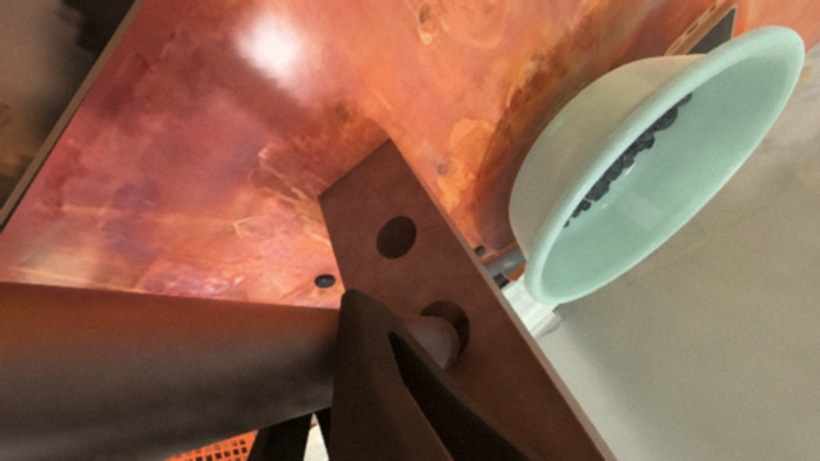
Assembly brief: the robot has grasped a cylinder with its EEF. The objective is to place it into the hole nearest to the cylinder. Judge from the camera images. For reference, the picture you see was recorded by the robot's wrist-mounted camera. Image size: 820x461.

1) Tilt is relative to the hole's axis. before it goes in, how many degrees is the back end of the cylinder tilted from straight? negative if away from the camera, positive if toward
+7°
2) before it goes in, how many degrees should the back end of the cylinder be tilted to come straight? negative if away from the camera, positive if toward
-7°
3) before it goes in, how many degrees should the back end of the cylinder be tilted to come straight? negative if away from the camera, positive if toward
-7°
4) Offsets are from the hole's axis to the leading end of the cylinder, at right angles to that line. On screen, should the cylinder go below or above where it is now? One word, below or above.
above
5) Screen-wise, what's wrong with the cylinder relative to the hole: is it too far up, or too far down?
It's too far down on the screen.
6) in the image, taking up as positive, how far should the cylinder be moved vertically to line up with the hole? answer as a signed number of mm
+6.4 mm
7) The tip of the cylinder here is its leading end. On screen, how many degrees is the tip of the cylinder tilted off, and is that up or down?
9°, up
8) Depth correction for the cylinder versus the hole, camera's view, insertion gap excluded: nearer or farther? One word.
farther
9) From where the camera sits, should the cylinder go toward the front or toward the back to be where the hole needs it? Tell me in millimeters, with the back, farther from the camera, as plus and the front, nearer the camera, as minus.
+1.4 mm
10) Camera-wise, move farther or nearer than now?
Farther
